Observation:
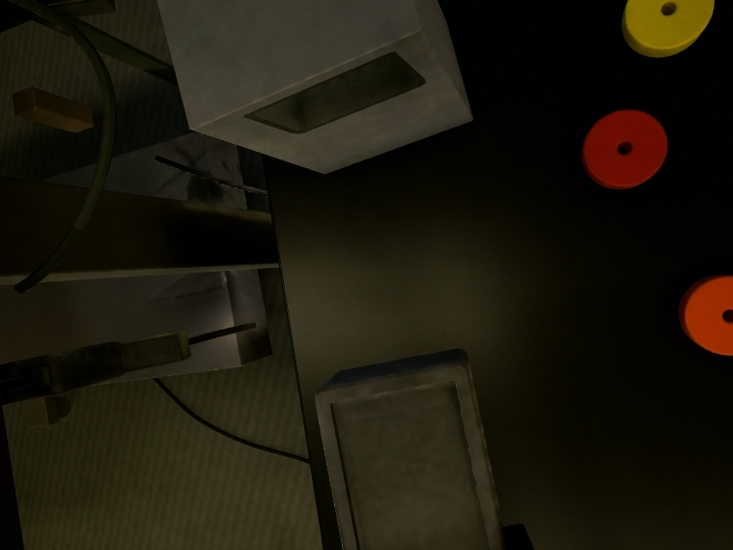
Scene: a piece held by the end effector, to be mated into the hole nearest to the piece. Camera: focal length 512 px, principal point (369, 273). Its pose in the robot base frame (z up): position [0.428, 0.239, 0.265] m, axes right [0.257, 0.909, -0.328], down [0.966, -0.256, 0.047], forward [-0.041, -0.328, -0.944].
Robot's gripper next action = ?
Tilt the piece's tail end 3 degrees right, pivoting on its leading end. Turn it 14 degrees counterclockwise, as seen from its tail end. Shift the piece 5 mm right and 14 mm away from the camera. Then slide it straight in.
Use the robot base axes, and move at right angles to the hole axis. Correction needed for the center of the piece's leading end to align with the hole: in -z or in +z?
-z
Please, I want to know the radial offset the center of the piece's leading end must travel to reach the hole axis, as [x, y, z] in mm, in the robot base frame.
[0.0, 0.8, -14.6]
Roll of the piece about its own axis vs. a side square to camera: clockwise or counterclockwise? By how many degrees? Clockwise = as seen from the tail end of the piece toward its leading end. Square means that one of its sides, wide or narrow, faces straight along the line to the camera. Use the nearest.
Counterclockwise, 5 degrees
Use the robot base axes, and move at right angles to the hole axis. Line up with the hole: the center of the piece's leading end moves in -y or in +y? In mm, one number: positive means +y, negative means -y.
1
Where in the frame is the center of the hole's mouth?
(338, 99)
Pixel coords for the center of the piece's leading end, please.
(393, 365)
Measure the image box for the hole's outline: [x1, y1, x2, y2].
[252, 53, 418, 134]
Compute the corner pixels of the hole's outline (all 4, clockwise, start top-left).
(252, 114), (393, 53), (418, 85), (296, 134)
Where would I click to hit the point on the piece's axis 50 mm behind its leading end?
(424, 515)
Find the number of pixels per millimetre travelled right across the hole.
2.7
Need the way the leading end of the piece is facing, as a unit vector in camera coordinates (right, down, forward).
[-0.20, -0.98, 0.01]
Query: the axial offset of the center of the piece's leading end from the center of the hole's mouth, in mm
96 mm
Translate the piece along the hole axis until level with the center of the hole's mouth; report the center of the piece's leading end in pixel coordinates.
(320, 88)
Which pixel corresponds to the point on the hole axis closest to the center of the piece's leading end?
(407, 356)
